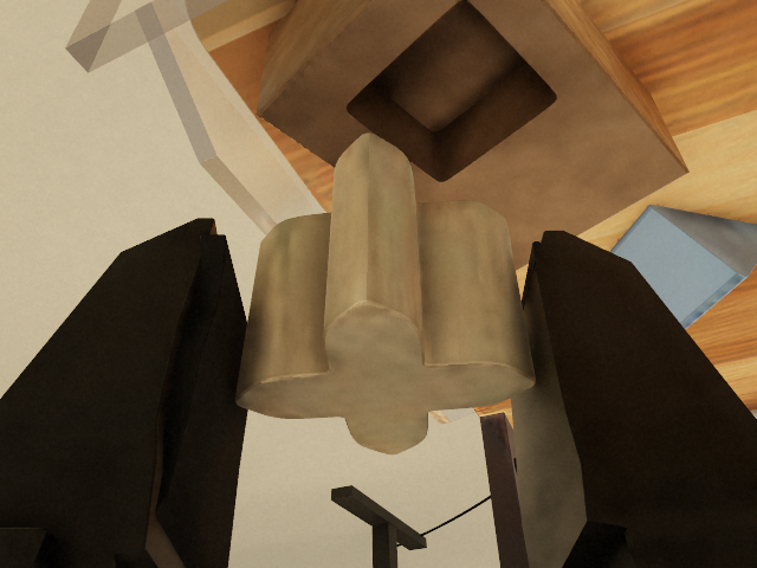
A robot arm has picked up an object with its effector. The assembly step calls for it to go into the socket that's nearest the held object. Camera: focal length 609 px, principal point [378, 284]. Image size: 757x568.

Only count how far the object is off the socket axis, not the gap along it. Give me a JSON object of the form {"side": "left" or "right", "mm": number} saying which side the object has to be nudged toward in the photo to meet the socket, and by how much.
{"side": "right", "mm": 12.3}
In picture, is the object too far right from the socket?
No
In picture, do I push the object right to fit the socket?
Yes
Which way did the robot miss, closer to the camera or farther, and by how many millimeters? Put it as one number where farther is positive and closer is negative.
-1.8 mm
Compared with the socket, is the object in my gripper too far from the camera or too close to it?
It's too close to the camera.
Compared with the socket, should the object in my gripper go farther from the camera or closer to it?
It should go farther from the camera.
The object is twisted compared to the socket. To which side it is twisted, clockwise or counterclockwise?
Counterclockwise
